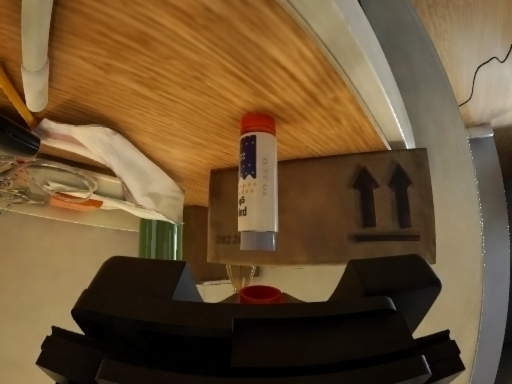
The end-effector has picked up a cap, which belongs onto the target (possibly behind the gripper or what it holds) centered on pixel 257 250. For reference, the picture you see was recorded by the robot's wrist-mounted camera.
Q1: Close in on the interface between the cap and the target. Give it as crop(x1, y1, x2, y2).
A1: crop(220, 230, 320, 330)
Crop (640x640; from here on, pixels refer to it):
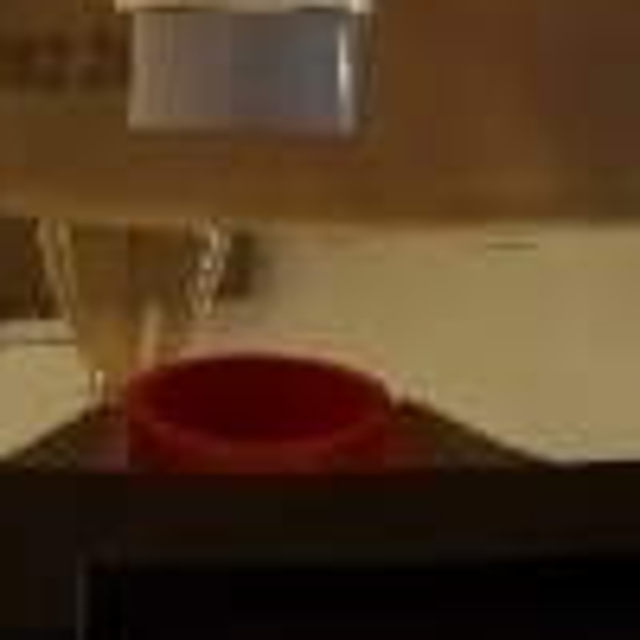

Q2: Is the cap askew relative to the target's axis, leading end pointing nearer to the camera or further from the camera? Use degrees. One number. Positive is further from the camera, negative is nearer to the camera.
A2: -12

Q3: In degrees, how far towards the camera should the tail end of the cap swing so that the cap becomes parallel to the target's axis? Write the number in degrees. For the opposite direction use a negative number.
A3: 12

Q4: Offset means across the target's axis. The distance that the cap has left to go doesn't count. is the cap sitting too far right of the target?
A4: yes

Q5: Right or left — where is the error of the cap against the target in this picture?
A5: Right

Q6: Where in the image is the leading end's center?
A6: x=258, y=397

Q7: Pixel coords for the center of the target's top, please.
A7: x=242, y=129

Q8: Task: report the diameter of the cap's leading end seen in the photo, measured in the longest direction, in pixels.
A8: 272

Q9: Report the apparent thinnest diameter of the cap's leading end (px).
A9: 97

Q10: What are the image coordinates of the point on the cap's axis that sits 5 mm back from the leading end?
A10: x=256, y=443

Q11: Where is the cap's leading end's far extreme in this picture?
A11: x=258, y=352

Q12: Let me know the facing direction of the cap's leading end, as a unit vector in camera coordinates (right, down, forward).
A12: [0.02, -1.00, 0.02]

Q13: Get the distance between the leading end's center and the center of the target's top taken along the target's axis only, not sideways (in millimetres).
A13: 27

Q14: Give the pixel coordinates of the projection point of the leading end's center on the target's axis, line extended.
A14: x=236, y=398

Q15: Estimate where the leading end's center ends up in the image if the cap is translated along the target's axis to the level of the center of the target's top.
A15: x=264, y=130

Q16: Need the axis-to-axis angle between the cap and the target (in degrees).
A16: 12
